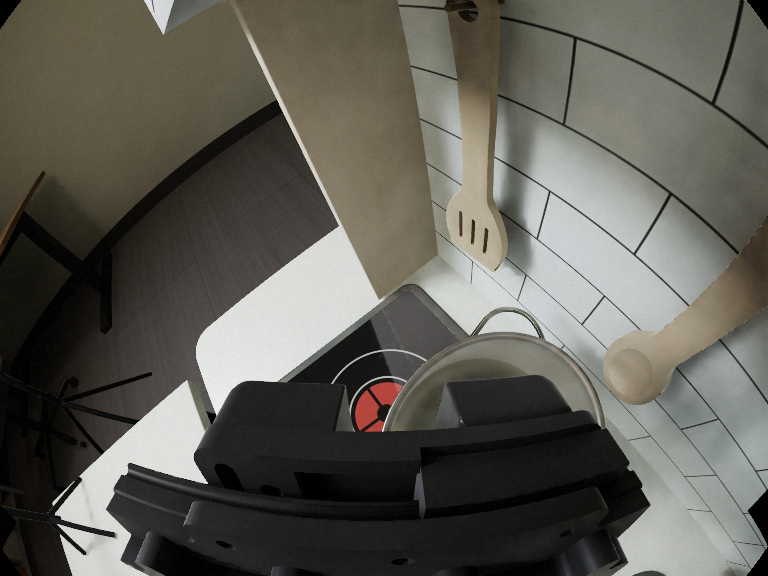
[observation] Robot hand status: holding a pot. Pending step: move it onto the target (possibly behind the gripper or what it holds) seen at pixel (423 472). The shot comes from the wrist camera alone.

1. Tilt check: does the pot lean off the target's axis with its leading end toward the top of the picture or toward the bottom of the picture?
Up
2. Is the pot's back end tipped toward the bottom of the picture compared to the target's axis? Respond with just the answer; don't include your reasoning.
Yes
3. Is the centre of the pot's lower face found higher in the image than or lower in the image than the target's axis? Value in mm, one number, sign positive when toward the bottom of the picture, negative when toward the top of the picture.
-17.9
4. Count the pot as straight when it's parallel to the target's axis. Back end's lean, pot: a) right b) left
a
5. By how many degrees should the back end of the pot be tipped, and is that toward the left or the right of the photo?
14°, toward the left.
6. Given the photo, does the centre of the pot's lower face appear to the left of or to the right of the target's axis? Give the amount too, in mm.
36.1 mm right
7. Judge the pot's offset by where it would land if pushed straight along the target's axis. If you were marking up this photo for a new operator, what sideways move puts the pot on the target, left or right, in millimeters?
Left, 36.1 mm
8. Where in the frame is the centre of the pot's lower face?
(474, 445)
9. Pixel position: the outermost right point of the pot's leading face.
(541, 434)
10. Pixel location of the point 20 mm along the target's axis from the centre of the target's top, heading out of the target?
(421, 474)
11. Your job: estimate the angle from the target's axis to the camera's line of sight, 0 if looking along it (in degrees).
6
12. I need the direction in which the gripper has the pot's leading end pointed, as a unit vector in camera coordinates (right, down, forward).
[-0.03, 0.37, 0.93]
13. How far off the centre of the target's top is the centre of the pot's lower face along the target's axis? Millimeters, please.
Can't tell exactly when looking along the axis: about 38 to 64 mm. A side view would settle it.
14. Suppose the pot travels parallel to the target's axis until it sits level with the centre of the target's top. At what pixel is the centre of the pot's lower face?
(471, 446)
